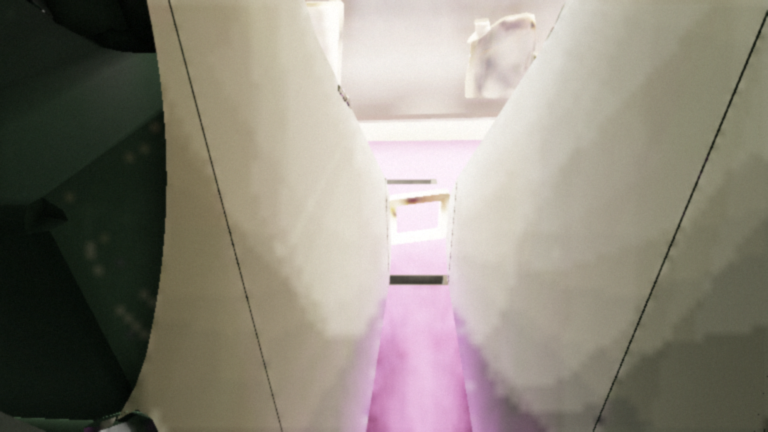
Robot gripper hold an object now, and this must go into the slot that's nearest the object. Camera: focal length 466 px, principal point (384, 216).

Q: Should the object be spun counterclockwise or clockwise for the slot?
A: Clockwise
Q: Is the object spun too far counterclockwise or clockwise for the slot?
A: Counterclockwise
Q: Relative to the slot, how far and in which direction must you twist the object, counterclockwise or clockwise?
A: Twist it 11° clockwise.
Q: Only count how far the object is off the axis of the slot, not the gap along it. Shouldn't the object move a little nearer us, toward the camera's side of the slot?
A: Yes
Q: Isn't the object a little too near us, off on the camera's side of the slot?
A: No
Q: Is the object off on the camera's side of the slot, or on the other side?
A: the other side
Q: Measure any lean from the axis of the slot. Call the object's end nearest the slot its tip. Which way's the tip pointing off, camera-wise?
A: Away from the camera.
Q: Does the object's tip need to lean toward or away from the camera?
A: It needs to lean toward the camera.
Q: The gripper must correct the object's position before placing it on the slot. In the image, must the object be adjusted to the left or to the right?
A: To the left
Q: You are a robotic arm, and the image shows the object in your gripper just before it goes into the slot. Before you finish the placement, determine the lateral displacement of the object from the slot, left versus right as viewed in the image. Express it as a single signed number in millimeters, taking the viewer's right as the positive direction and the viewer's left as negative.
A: +1.6 mm
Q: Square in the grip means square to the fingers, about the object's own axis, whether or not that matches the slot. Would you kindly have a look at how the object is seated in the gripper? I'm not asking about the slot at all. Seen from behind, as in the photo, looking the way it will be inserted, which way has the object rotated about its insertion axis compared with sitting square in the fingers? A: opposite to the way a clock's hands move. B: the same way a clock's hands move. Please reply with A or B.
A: A
